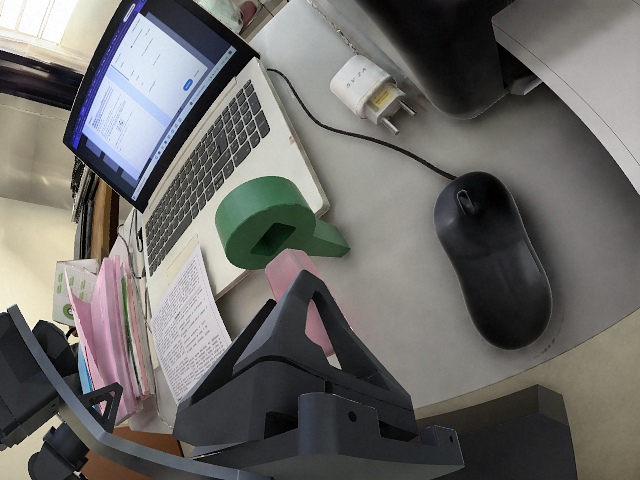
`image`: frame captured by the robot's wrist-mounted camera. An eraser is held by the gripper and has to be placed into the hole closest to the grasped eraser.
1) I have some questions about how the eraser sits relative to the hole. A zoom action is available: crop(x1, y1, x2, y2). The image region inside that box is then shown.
crop(190, 160, 420, 390)
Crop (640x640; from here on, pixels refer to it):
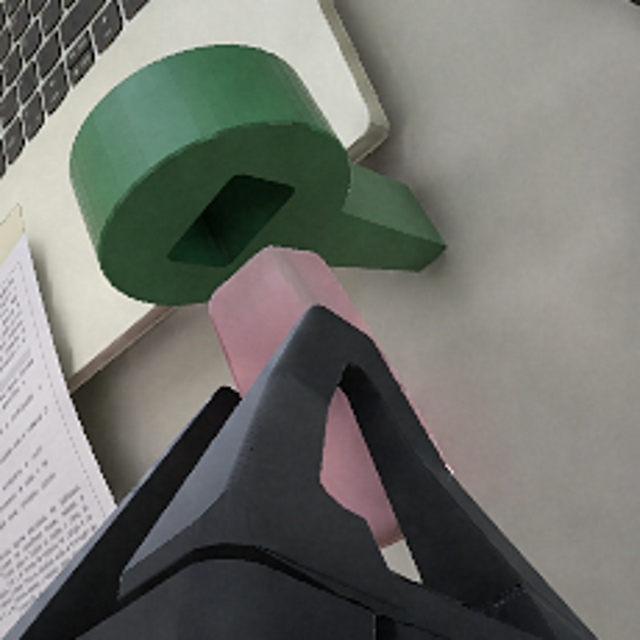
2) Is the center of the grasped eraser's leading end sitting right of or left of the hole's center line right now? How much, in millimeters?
Right, 0.6 mm
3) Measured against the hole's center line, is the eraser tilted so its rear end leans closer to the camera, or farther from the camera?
Farther
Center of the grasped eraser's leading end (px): [258, 272]
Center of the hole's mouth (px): [230, 223]
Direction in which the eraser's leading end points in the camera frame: [-0.46, -0.78, 0.42]
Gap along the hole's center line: 13.8 mm
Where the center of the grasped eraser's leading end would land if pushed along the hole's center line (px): [233, 222]
